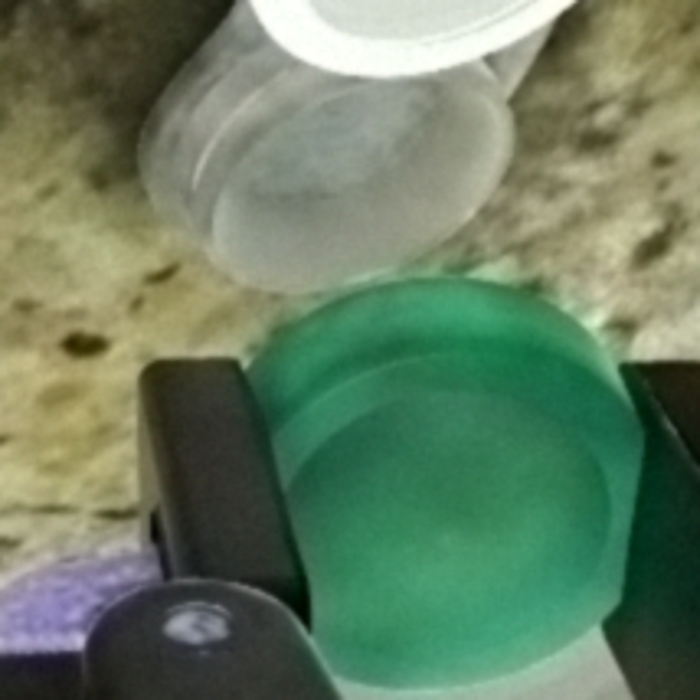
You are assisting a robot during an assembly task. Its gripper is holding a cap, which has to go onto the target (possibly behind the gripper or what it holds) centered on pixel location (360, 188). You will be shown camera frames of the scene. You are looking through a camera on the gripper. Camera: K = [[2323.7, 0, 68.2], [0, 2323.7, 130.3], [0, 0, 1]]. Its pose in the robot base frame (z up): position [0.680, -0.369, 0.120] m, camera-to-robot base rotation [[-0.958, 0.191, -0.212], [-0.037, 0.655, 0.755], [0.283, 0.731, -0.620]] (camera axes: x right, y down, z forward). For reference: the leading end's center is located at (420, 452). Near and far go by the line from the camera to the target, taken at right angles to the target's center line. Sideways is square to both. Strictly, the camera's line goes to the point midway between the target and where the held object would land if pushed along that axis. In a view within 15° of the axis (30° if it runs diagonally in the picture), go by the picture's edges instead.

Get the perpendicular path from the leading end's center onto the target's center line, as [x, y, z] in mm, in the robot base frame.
[-4.5, -0.8, 0.0]
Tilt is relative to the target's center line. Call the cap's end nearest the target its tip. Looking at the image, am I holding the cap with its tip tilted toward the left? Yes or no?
No
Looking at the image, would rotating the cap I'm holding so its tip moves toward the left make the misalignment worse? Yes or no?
No
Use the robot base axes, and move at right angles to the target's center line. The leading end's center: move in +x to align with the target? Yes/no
no
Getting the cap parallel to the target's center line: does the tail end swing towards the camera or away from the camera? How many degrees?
25 deg away
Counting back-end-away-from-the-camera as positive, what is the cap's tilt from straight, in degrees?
-25 degrees
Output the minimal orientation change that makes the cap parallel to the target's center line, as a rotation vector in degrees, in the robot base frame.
[-21, -14, 0]
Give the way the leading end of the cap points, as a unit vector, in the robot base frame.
[-0.24, 0.36, -0.90]
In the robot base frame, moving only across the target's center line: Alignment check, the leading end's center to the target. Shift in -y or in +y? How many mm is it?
0.8 mm -y
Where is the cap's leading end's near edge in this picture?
(351, 289)
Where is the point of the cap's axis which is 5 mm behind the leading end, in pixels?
(432, 494)
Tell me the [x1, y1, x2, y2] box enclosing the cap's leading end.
[211, 274, 630, 616]
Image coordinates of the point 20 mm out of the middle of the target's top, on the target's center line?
(457, 389)
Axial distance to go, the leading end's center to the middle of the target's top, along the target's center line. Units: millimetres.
24.0 mm
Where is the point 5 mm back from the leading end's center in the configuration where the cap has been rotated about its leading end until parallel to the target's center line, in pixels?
(446, 509)
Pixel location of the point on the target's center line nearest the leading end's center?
(478, 432)
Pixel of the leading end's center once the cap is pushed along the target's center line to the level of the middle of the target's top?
(306, 206)
